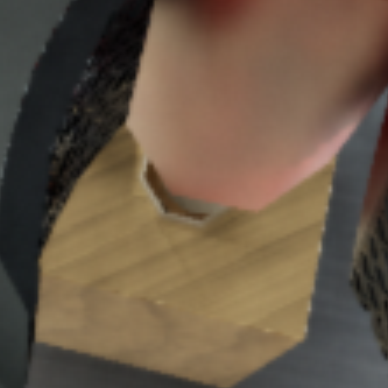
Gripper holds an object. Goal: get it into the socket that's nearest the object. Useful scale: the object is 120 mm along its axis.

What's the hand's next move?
Swing the object's top 8.5° to the right and 5.1° toward the top of the picture, pivoting on its bottom. Shift the object 0.5 mm to the right and 1.9 mm toward the top of the picture. Then guide it straight in.
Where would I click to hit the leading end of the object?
[201, 172]
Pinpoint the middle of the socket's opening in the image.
[196, 166]
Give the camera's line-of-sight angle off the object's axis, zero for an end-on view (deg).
9.6°
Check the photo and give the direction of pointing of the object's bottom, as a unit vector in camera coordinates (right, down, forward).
[-0.08, 0.37, 0.93]
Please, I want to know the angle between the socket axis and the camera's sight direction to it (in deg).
18.6°
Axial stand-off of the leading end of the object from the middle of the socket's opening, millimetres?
5.0 mm
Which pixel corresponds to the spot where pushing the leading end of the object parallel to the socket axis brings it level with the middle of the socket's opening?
[191, 183]
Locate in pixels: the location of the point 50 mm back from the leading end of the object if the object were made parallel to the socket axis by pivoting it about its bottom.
[330, 31]
